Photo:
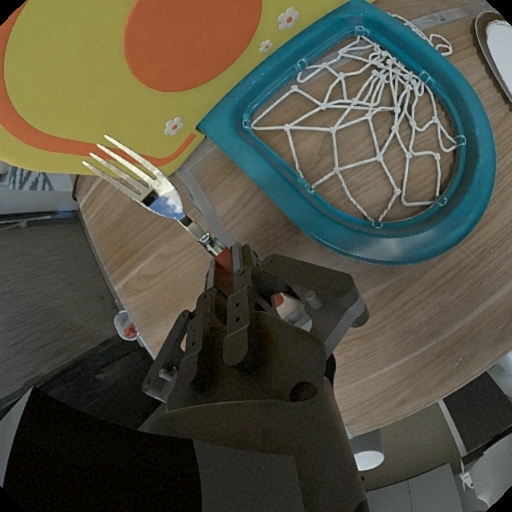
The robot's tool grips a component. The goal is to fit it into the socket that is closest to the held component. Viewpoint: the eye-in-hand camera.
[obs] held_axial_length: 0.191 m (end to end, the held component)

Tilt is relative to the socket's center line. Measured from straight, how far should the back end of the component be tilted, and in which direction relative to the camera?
10°, away from the camera

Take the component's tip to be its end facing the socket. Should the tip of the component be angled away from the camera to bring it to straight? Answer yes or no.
no

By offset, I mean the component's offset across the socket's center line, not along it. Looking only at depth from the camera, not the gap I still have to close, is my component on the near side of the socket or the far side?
It's on the far side.
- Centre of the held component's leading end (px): (278, 304)
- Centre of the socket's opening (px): (295, 317)
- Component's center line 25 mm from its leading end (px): (264, 292)
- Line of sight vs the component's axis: 40°
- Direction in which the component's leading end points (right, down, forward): [0.55, 0.56, 0.62]
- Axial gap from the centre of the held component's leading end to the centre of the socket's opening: 19.2 mm
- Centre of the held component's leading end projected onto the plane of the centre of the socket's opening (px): (290, 312)
